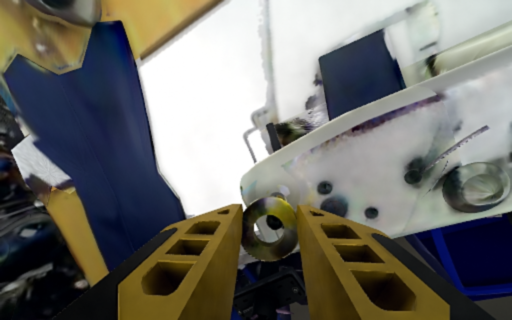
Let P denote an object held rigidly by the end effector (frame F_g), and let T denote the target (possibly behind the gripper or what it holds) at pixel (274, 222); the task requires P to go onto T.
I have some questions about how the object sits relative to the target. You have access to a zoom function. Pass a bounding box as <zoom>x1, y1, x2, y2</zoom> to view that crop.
<zoom>220, 190, 320, 290</zoom>
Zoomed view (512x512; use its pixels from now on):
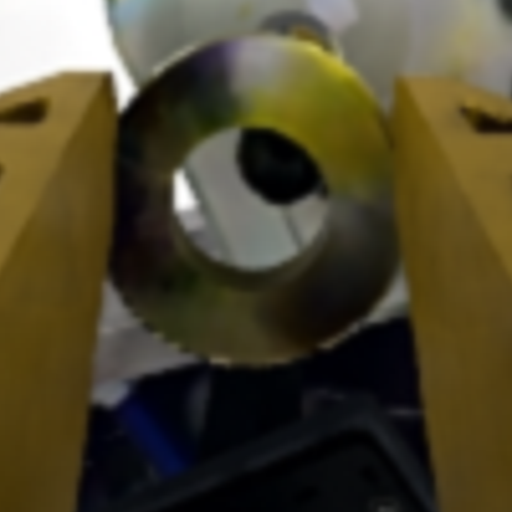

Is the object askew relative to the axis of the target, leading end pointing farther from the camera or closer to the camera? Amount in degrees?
farther, 12°

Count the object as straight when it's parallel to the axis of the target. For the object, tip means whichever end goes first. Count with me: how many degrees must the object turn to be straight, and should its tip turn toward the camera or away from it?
12 degrees, toward the camera.
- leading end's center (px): (247, 188)
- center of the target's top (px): (281, 168)
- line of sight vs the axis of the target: 32°
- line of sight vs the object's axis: 22°
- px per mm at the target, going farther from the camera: 7.5
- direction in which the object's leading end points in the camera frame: [0.09, 0.01, 1.00]
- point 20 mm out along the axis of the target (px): (267, 282)
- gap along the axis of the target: 5 mm
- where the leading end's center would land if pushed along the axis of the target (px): (251, 165)
